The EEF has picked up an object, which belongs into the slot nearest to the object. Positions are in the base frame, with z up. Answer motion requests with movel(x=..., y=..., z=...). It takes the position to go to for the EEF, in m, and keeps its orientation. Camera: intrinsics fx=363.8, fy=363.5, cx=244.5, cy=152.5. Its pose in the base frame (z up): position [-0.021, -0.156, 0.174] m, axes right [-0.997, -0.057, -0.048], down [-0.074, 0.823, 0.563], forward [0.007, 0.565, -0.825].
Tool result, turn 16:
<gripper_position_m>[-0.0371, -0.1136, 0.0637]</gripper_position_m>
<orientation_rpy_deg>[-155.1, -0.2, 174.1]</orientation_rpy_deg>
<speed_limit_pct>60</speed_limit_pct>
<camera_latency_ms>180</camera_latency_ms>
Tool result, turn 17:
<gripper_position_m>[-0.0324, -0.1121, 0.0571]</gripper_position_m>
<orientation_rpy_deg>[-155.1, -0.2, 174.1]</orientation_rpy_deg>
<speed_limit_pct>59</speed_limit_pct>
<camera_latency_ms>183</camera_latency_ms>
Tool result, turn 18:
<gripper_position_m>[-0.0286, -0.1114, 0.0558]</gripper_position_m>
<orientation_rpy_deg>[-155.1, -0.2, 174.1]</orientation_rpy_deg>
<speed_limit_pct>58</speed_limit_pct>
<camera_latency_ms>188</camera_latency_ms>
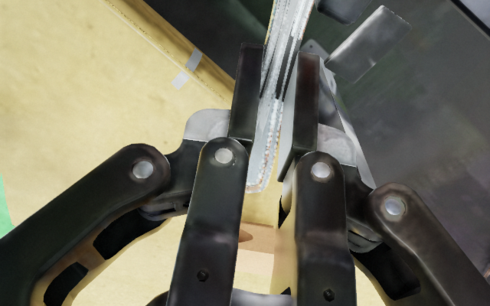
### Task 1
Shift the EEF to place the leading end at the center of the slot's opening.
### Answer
movel(x=-0.0251, y=-0.0791, z=0.0543)
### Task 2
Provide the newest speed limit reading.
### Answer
58%
